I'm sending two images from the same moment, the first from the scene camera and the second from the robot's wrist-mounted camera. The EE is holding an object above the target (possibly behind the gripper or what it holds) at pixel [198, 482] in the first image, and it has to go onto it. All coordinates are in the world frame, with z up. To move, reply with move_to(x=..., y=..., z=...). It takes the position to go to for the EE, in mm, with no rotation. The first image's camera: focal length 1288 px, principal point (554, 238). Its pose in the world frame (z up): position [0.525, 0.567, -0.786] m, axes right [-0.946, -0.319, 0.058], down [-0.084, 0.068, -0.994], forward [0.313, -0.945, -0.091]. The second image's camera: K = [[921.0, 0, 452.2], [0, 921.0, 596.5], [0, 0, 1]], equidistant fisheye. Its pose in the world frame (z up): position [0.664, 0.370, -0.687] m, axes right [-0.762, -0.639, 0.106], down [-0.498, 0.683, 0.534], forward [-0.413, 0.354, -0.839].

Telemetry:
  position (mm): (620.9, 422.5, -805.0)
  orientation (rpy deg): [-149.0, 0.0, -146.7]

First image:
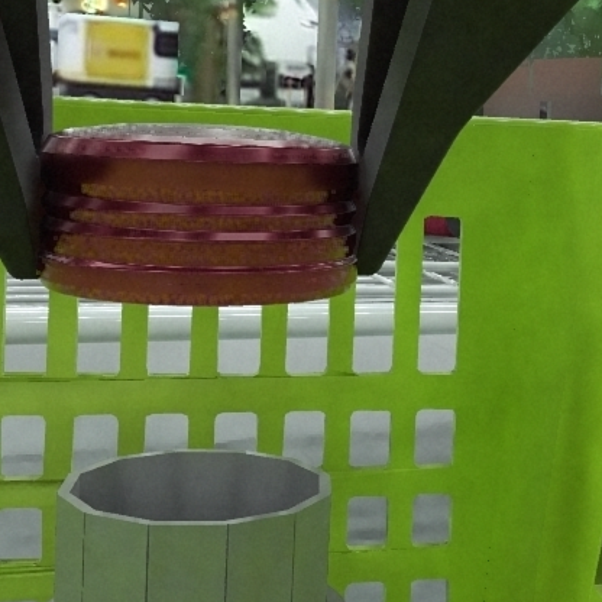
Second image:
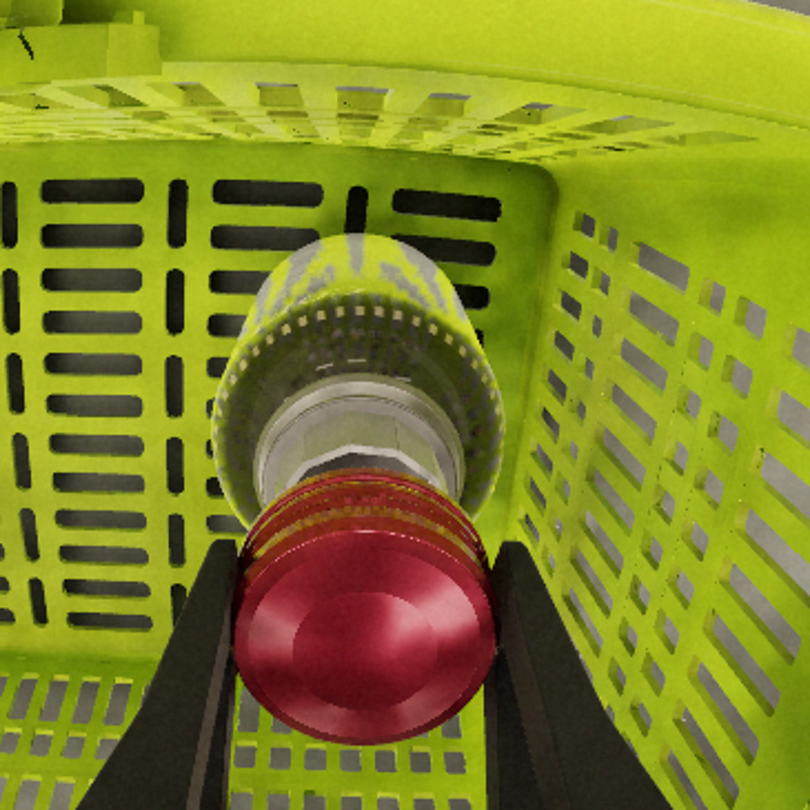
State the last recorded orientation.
[-149.0, 0.0, -146.7]
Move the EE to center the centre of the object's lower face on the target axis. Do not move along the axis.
move_to(x=617.9, y=425.9, z=-805.0)
